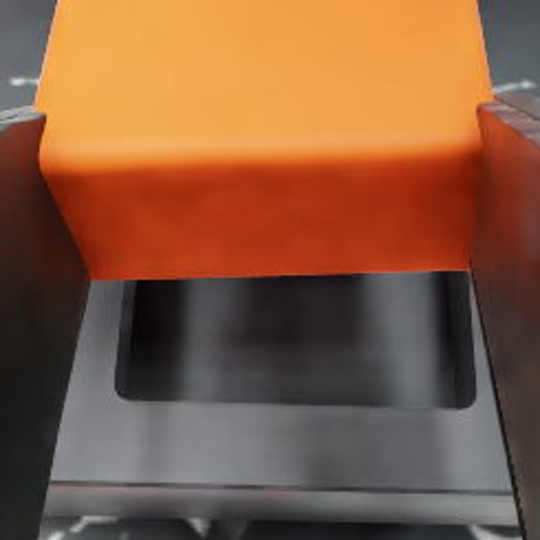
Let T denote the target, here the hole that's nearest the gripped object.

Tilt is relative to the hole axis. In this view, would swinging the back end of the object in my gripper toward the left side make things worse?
Yes
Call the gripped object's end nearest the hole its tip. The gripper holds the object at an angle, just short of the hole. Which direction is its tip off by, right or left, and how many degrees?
Right, 7 degrees
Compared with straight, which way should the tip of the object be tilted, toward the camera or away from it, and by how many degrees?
Away from the camera, 11°
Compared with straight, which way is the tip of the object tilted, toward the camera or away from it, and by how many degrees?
Toward the camera, 11°
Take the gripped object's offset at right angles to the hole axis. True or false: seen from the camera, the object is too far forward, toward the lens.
False
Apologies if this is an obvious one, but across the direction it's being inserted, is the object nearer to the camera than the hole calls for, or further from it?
further
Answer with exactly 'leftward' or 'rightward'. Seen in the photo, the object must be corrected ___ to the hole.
rightward
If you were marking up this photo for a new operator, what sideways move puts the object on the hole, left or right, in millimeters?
Right, 4.3 mm
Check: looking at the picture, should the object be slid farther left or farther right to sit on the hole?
Farther right
